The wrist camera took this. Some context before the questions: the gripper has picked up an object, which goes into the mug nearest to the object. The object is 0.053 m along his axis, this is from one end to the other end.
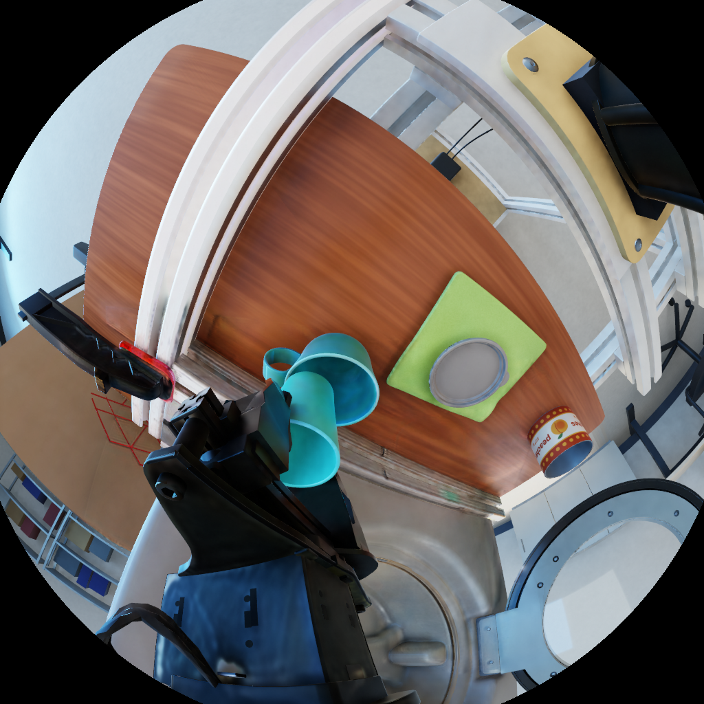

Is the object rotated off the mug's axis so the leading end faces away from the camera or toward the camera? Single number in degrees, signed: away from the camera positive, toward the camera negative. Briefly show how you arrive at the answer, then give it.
Leading end at (308, 393)
50 mm back along its center line: (292, 453)
If it were straight, that would be at (290, 464)
The difference has a component of 10.0 px toward the camera
At about 1.19 px/mm, that's 10.0 / 1.19 = 8.4 mm
Its back end leans asin(8.4 / 50) = 10° that way, so its leading end points away from the camera
Final answer: 10
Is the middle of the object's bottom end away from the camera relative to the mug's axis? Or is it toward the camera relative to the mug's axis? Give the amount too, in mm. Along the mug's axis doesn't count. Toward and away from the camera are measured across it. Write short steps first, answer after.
Leading end at (308, 393), mug at (330, 394)
Gap along the axis ≈ 4.1 mm
Pushed straight in, it lands at (309, 388)
Its miss has a component of 1.4 px toward the camera
Scale that way ≈ 1.24 px/mm
Offset = 1.4 / 1.24 = 1.1 mm
Final answer: Toward, 1.1 mm
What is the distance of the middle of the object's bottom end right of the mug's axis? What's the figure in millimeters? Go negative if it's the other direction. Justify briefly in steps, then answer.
Leading end at (308, 393), mug at (330, 394)
Gap along the axis ≈ 4.1 mm
Pushed straight in, it lands at (309, 388)
Its miss has a component of 22.0 px left
Scale that way ≈ 1.66 px/mm
Offset = 22.0 / 1.66 = 13.3 mm
Final answer: -13.3
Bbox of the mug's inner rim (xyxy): [286, 357, 375, 425]
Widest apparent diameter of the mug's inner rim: 90 px
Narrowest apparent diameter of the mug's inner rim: 67 px
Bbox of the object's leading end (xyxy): [283, 370, 333, 414]
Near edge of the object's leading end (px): (312, 371)
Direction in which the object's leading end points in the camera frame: [0.01, -0.38, 0.92]
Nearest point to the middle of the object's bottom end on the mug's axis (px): (330, 399)
